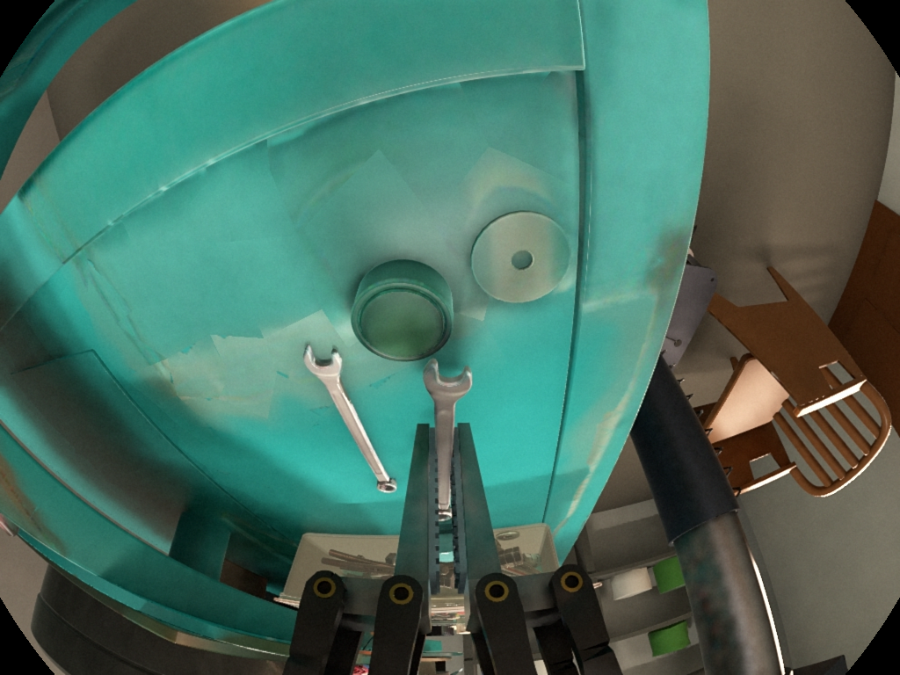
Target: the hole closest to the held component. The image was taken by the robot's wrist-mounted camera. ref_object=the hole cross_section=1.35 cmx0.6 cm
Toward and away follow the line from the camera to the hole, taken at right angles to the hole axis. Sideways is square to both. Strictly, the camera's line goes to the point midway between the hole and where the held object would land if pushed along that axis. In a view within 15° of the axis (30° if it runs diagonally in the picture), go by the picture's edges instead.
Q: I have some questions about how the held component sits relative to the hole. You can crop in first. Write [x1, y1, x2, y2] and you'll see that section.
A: [390, 450, 490, 550]
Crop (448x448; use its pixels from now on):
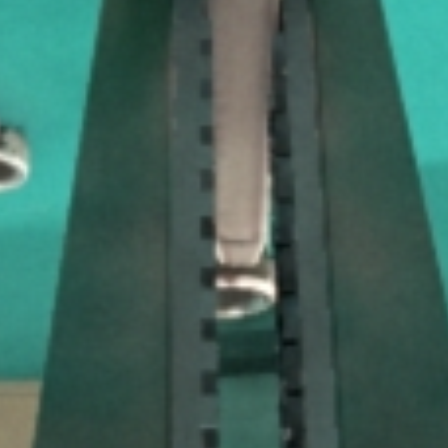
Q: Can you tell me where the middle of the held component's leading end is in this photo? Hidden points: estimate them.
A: (222, 299)
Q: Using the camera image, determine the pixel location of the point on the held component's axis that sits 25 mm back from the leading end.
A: (221, 218)
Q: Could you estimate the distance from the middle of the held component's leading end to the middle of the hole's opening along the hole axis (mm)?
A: 11.4
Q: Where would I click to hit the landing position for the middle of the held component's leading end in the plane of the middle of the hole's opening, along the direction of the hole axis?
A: (235, 331)
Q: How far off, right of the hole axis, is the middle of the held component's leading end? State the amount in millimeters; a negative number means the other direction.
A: 1.3
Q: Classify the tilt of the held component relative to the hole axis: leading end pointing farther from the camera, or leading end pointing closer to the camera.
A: farther
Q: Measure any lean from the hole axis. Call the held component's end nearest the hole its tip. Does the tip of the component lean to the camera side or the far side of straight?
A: It leans to the far side, by 4°.
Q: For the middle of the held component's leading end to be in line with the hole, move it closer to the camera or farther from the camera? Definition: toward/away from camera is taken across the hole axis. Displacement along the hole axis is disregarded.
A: closer
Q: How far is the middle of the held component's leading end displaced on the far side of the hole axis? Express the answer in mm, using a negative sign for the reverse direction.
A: 2.6
